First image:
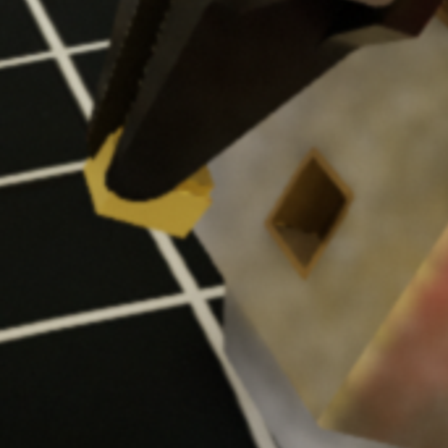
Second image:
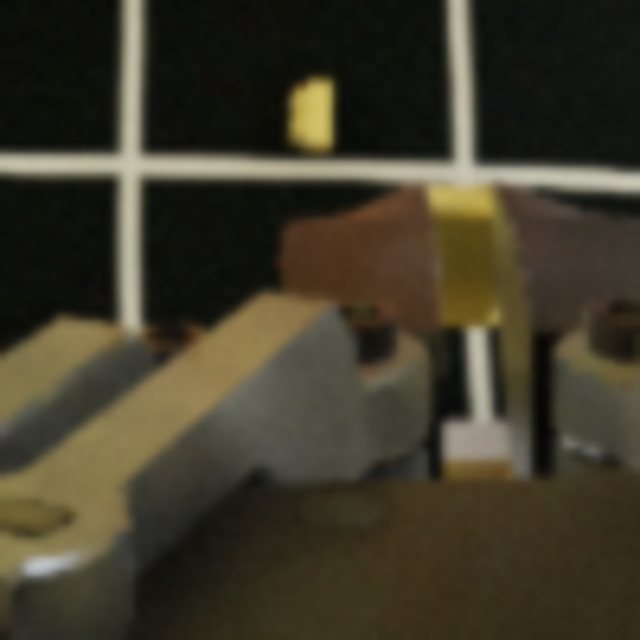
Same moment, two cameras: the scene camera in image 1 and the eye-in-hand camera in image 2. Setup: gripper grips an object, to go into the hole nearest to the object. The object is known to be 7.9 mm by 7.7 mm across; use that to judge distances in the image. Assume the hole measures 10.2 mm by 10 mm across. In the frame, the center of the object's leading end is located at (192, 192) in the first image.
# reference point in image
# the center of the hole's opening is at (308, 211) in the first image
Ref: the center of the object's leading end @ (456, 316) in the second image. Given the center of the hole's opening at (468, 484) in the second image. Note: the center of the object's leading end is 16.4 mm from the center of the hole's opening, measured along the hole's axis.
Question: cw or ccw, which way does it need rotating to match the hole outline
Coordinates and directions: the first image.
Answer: ccw
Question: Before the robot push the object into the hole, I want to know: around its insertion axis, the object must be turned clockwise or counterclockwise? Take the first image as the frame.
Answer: Counterclockwise
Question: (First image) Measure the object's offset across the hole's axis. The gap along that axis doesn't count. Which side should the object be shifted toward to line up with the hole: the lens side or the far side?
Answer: the far side
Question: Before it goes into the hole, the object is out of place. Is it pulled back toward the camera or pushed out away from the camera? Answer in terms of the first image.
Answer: Pulled back
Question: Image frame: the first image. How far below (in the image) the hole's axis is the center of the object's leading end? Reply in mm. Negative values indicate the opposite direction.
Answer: 1.5
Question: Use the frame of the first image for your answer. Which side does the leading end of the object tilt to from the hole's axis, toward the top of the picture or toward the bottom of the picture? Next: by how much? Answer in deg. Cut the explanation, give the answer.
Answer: 0°
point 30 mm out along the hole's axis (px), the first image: (90, 149)
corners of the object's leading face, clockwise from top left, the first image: (202, 146), (220, 191), (183, 238), (166, 192)
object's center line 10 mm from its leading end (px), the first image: (118, 170)
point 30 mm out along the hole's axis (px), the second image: (477, 180)
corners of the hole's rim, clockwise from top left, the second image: (410, 463), (510, 462), (528, 506), (423, 508)
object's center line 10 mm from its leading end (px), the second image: (459, 215)
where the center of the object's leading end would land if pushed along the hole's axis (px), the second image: (451, 480)
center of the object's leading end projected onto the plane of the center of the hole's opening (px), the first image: (309, 225)
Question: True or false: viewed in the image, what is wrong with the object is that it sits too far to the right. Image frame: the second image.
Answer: False
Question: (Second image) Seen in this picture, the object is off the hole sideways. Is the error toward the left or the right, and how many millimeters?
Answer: Toward the left, 1.6 mm
